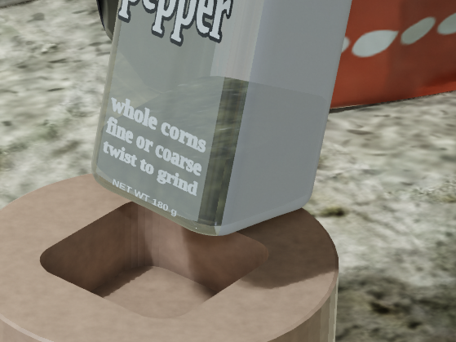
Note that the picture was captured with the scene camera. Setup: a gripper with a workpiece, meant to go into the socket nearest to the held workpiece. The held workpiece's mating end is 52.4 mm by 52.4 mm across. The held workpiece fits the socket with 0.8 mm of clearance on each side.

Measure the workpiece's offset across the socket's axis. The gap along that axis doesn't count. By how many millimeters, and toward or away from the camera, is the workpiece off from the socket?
6.0 mm away from the camera.

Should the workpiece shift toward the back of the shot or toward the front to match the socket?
Toward the front

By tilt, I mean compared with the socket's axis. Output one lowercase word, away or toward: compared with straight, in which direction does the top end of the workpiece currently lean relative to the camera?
away

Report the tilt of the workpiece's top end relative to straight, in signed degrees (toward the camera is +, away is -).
-6°

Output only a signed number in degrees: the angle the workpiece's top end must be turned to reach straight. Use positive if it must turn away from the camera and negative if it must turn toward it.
-6

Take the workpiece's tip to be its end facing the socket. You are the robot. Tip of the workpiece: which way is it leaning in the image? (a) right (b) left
b

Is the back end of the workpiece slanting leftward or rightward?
It slants rightward.

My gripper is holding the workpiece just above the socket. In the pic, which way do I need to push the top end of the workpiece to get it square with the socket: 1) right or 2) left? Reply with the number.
2

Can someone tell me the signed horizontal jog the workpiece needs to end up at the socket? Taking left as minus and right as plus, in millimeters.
-12.8 mm

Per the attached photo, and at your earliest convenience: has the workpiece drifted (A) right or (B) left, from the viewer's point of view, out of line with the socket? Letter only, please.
A

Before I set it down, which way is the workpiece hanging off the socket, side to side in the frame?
Right
